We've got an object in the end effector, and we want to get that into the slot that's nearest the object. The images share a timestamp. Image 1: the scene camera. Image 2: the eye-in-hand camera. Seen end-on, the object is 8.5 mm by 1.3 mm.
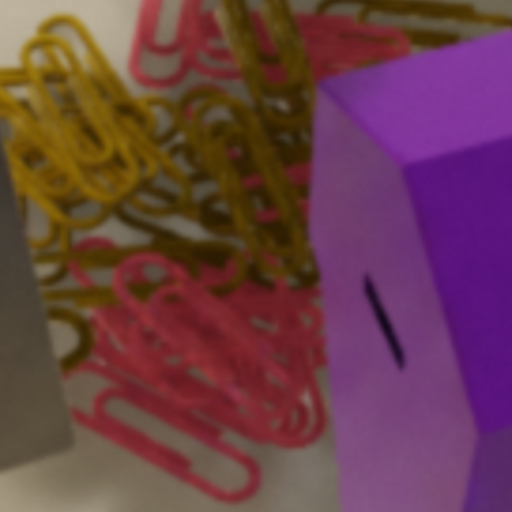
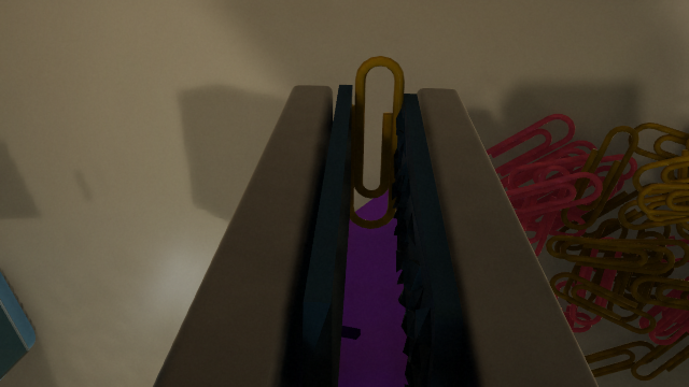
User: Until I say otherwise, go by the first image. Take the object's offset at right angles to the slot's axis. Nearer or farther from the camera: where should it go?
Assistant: nearer
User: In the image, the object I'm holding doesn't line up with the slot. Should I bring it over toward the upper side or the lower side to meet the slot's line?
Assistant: lower
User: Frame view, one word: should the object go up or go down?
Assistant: down
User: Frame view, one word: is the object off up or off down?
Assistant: up
